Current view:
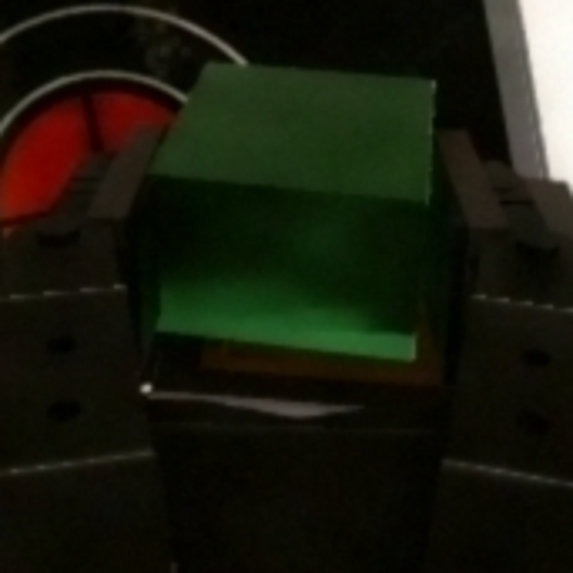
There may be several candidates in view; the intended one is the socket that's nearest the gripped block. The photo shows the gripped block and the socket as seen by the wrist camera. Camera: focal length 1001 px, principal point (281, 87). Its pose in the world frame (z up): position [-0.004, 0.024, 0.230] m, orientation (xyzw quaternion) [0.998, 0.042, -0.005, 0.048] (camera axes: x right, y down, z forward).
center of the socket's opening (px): (354, 286)
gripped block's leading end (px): (298, 268)
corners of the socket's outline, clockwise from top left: (239, 212), (460, 230), (499, 379), (220, 357)
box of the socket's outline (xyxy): [220, 212, 499, 379]
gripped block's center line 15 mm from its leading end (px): (301, 186)
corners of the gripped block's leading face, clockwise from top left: (209, 195), (421, 216), (413, 362), (150, 331)
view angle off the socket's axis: 56°
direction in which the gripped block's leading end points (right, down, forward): [-0.02, 0.91, 0.42]
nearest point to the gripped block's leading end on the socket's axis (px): (357, 260)
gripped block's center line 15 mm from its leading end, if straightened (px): (306, 184)
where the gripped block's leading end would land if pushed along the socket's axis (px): (296, 294)
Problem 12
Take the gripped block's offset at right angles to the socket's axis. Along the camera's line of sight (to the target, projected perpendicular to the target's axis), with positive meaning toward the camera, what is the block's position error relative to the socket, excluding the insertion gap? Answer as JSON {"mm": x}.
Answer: {"mm": 4.2}
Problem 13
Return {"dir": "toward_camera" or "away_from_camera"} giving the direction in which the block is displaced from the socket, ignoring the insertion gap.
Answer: {"dir": "toward_camera"}
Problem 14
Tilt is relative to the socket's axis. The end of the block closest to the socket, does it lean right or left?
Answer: It leans right.
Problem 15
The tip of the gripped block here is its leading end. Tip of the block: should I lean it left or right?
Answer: Left.
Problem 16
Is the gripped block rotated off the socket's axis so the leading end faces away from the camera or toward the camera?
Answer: away
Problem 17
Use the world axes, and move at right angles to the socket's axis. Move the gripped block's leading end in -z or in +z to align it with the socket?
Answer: -z
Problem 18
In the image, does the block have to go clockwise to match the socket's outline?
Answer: No.
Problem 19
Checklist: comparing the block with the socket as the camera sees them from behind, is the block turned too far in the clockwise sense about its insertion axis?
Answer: Yes
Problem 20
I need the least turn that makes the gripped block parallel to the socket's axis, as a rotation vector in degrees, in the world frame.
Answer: [-2, 1, -3]
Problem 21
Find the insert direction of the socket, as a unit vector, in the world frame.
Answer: [0.00, -0.95, -0.30]
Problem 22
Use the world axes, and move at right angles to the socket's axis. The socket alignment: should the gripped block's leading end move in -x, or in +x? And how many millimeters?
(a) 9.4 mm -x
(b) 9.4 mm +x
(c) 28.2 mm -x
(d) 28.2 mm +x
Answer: b
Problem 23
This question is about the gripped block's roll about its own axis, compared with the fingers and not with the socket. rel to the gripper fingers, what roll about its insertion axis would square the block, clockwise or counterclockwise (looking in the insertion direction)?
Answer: counterclockwise
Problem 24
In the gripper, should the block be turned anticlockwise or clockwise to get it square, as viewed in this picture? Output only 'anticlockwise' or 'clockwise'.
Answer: anticlockwise
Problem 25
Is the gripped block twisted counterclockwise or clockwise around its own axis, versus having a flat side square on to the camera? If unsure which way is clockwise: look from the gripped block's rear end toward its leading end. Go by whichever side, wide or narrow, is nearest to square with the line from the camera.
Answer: clockwise
